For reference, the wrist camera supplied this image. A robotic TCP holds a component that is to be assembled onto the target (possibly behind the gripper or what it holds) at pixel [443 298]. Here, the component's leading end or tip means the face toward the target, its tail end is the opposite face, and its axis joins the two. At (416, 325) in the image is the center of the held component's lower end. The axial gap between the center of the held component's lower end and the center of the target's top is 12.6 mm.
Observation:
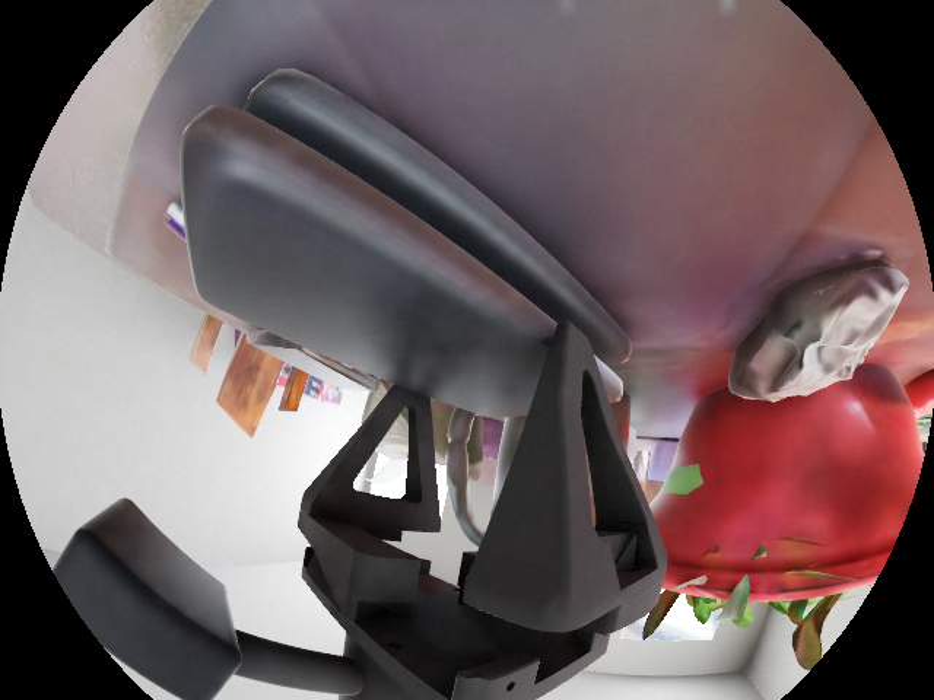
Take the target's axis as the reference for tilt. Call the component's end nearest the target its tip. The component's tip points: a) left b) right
a

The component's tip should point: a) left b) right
b

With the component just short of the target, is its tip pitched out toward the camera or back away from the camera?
Back away from the camera

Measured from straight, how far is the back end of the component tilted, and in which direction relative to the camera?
7°, toward the camera

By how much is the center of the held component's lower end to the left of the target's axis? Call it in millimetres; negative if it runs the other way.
6.8

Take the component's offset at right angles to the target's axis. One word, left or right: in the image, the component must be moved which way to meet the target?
right

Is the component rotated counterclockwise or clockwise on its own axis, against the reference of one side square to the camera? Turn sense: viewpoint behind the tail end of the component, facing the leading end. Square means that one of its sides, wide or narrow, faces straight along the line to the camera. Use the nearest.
Clockwise
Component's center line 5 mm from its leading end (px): (413, 338)
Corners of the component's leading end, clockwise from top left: (218, 91), (625, 380), (489, 404), (195, 271)
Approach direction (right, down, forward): [0.19, -0.93, 0.32]
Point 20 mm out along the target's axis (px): (430, 349)
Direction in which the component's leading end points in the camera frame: [0.13, -0.90, 0.42]
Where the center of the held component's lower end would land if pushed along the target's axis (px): (425, 293)
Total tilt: 7 deg
